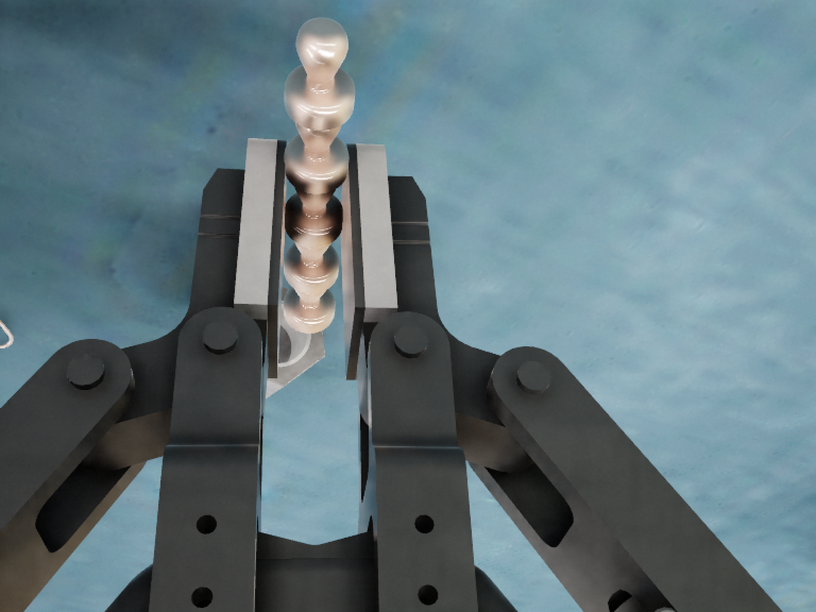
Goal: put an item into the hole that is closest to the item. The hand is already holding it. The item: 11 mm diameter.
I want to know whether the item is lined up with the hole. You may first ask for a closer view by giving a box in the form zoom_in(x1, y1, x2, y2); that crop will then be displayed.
zoom_in(160, 190, 400, 430)
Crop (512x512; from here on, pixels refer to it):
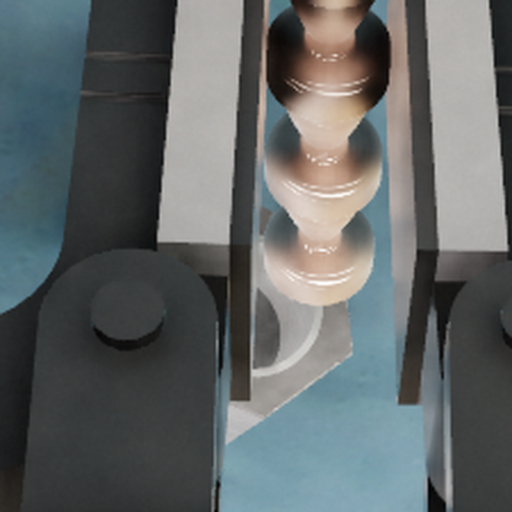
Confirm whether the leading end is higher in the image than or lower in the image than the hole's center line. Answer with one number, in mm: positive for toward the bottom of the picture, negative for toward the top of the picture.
-3
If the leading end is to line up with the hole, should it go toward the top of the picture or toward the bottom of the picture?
down
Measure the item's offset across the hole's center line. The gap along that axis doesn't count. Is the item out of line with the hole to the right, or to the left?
right
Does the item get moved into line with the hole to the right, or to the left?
left
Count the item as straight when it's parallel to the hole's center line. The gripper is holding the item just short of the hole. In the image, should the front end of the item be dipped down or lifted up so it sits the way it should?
up
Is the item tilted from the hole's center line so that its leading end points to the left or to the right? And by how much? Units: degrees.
right, 11.8 degrees
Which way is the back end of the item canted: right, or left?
It's canted left.
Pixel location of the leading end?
(318, 261)
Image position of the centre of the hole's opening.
(251, 304)
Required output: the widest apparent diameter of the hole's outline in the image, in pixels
131 px
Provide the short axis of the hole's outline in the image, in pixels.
125 px
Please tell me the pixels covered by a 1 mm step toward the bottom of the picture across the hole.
9.3
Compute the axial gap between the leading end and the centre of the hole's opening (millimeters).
10 mm
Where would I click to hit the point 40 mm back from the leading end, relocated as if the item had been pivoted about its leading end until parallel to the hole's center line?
(431, 159)
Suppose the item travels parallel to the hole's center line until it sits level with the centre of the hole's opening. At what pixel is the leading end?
(297, 280)
